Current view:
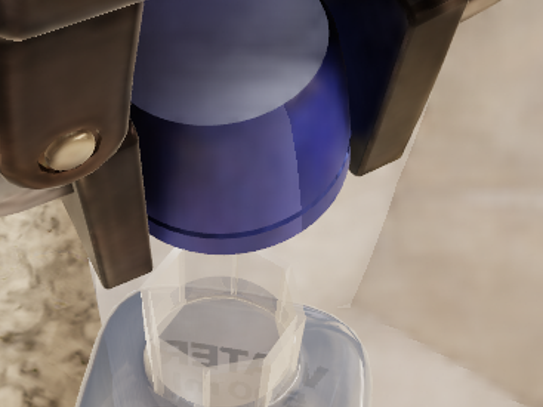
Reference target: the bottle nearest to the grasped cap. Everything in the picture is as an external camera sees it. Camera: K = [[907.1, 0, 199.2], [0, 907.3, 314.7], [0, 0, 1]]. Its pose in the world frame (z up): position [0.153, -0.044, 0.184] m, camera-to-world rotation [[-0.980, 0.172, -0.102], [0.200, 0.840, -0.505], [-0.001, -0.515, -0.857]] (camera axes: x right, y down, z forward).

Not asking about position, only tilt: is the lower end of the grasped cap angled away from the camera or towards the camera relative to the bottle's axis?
away
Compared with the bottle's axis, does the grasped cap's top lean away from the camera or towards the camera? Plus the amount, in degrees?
towards, 3.6 degrees
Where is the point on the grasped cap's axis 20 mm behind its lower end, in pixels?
[215, 45]
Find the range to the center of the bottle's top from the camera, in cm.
14.2 cm
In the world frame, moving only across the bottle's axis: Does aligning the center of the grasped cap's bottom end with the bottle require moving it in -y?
no
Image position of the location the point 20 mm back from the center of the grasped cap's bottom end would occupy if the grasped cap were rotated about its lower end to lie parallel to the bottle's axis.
[232, 37]
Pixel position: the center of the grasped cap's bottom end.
[228, 155]
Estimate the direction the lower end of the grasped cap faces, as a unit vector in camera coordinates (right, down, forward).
[0.10, 0.46, 0.88]
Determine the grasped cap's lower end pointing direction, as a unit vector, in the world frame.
[-0.11, -0.04, -0.99]
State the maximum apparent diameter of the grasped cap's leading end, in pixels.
241 px
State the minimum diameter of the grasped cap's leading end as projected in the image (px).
193 px
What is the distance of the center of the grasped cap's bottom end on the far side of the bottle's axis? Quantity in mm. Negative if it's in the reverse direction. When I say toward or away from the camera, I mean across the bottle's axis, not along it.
5
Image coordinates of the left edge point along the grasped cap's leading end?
[109, 158]
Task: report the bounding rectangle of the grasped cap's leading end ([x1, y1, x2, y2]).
[109, 64, 350, 259]
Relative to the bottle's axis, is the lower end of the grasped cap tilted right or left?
right
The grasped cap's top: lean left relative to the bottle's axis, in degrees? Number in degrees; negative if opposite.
5.3
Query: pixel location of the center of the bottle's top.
[221, 302]
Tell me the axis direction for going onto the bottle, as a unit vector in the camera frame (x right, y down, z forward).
[0.00, 0.51, 0.86]
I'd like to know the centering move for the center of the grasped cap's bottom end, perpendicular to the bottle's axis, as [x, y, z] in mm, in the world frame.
[1.3, 4.5, 0.0]
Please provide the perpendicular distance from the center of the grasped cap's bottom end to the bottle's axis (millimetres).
5 mm
